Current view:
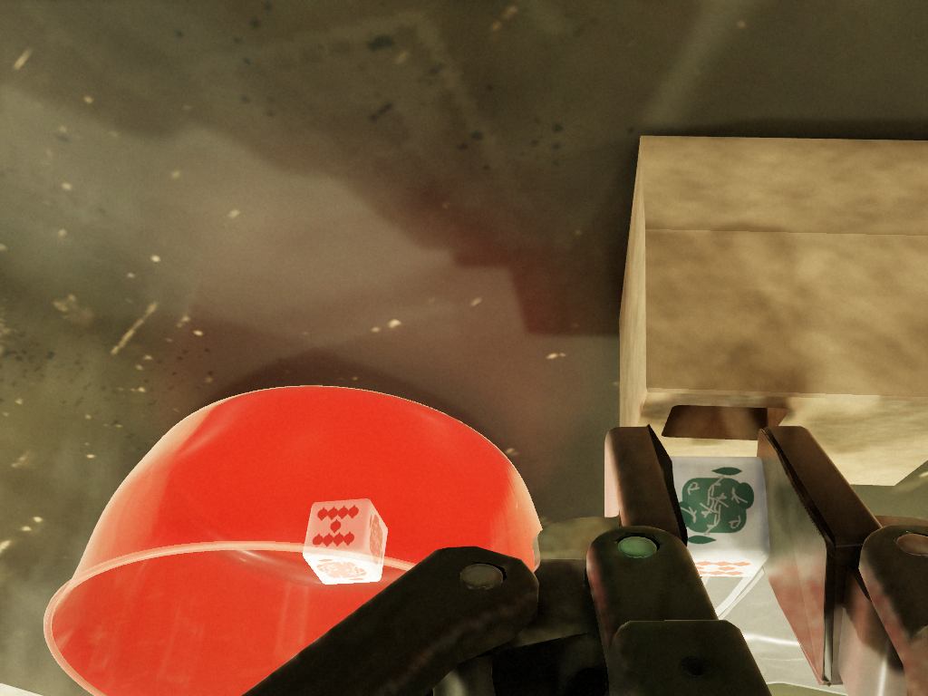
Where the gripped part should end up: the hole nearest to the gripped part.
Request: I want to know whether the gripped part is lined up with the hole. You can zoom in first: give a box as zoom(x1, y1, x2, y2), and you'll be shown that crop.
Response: zoom(540, 360, 810, 630)
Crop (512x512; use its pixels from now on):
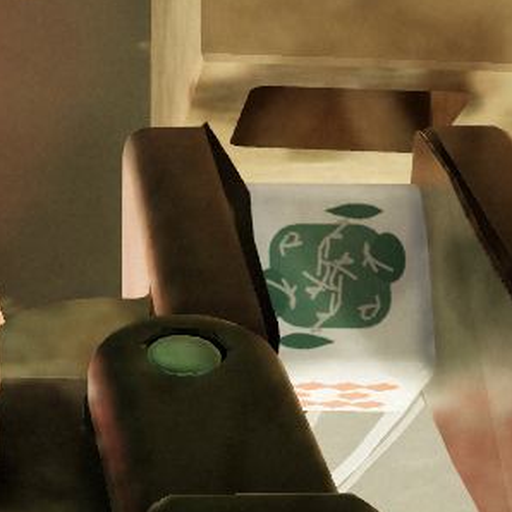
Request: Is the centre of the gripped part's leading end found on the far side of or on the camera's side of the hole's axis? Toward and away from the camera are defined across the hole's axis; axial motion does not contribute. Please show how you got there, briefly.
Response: Leading end at [313, 205], hole at [345, 121]
Gap along the axis ≈ 6.6 mm
Pushed straight in, it lands at [311, 130]
Its miss has a component of 8.7 px away from the camera
Scale that way ≈ 3.46 px/mm
Offset = 8.7 / 3.46 = 2.5 mm
Answer: far side
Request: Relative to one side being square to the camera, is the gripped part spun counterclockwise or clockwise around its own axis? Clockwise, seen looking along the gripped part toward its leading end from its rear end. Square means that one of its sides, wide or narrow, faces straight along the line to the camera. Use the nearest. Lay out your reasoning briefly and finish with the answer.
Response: Across its leading end, its midline runs from [216, 205] to [410, 206]
Square to the camera, that would run from [216, 208] to [411, 203]
So it's rolled about 7° clockwise
Answer: clockwise
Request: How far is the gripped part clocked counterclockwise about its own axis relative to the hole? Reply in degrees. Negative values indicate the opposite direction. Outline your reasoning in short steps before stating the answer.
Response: Across its leading end, its midline runs from [216, 205] to [410, 206]
Matched to the hole, that would run from [217, 204] to [410, 207]
So it's rolled about 2° counterclockwise
Answer: +2
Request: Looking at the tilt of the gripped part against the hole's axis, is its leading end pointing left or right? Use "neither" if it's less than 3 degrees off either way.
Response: neither
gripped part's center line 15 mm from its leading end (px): [322, 384]
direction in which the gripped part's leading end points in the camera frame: [0.03, -0.93, 0.37]
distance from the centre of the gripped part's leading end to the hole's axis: 3.8 mm
